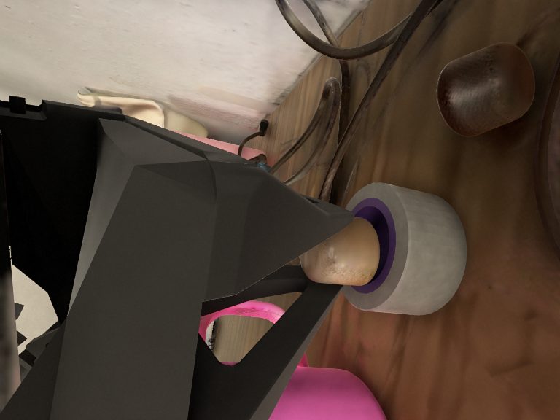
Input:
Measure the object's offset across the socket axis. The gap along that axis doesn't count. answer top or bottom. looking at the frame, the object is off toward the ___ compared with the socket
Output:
bottom

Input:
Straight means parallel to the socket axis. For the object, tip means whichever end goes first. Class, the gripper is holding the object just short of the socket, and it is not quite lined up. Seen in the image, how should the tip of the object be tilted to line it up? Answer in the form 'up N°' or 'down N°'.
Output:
down 4°

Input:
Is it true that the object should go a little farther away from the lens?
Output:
Yes

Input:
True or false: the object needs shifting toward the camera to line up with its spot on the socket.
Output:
False

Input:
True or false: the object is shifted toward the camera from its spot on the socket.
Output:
True
